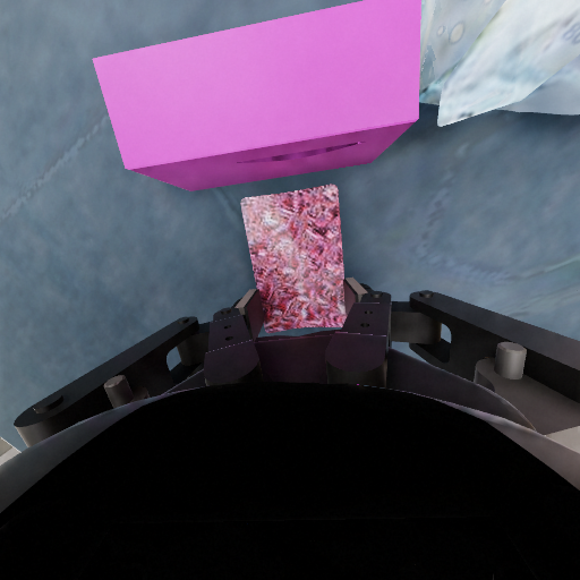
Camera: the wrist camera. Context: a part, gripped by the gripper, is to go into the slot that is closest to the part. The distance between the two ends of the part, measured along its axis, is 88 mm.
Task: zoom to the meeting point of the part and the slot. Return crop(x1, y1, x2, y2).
crop(170, 80, 460, 370)
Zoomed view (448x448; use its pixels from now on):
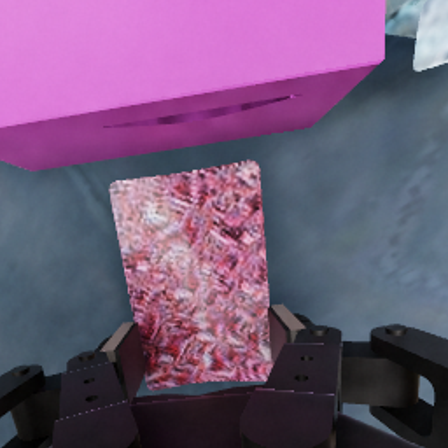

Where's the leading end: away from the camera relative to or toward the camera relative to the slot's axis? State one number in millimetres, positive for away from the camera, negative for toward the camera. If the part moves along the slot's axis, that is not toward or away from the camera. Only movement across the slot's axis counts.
21

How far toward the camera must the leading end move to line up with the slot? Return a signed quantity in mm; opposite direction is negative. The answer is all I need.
21

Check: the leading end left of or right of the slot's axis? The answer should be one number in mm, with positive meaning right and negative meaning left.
-8

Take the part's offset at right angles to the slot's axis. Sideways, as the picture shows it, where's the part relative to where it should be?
Too far left

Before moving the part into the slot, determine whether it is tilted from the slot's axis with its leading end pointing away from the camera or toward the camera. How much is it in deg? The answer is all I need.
toward, 1 degree

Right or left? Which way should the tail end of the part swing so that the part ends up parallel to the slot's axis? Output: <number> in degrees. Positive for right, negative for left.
-1

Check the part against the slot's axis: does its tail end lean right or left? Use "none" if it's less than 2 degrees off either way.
none
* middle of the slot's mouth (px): (201, 115)
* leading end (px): (181, 171)
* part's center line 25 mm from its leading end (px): (191, 239)
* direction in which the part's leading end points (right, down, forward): [-0.14, -0.95, -0.28]
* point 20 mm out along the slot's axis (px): (208, 186)
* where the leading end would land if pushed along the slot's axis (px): (177, 139)
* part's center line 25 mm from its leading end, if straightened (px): (190, 240)
